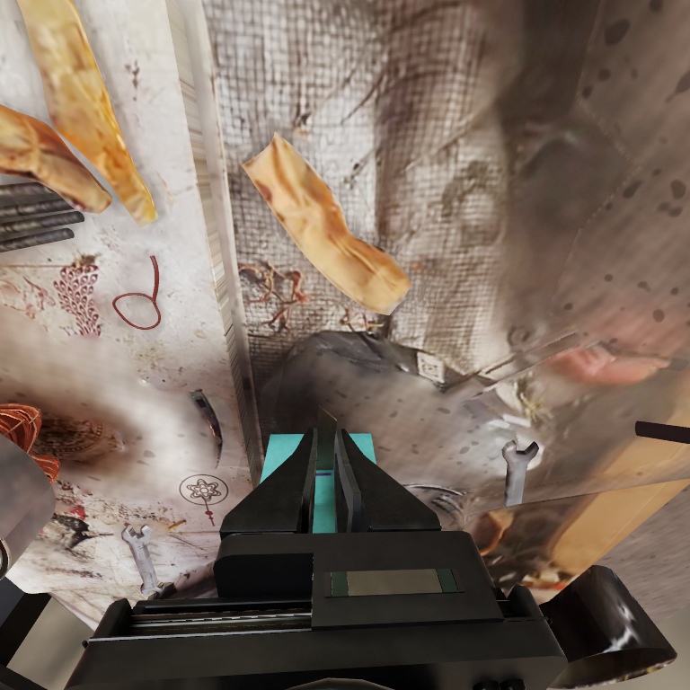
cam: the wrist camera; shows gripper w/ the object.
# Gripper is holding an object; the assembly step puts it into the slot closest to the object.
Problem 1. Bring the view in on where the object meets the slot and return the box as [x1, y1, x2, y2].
[250, 400, 350, 500]
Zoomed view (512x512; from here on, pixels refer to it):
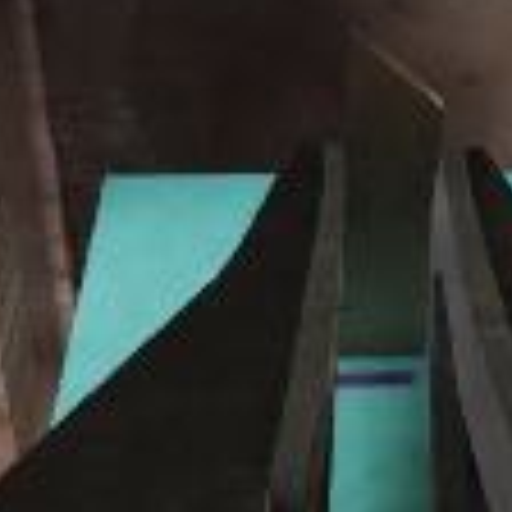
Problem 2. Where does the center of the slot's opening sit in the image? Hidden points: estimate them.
(359, 379)
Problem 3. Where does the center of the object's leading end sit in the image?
(374, 354)
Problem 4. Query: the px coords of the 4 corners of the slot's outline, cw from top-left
(306, 373), (412, 371), (412, 385), (306, 387)
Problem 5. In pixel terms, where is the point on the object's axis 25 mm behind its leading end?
(379, 249)
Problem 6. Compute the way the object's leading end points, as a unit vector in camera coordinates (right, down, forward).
[-0.07, 0.75, 0.66]
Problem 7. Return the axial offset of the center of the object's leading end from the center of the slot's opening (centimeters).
0.12 cm
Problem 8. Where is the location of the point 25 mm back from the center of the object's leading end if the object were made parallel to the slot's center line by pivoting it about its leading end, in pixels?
(376, 212)
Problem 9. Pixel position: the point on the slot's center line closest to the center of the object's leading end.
(359, 373)
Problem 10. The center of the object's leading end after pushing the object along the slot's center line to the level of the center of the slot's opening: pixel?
(374, 361)
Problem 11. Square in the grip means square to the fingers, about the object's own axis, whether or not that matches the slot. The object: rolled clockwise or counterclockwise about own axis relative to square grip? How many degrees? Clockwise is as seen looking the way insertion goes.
counterclockwise, 0.1°
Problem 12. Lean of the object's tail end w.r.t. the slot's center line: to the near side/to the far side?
near side
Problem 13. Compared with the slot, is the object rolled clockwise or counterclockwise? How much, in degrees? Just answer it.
counterclockwise, 0.1°
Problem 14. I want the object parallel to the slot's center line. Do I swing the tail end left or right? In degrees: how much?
left, 1.0°
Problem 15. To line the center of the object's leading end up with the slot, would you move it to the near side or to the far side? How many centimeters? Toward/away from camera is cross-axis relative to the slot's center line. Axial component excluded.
near side, 0.25 cm
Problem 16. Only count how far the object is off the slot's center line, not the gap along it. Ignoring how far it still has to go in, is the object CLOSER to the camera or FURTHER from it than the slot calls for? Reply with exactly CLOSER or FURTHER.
FURTHER
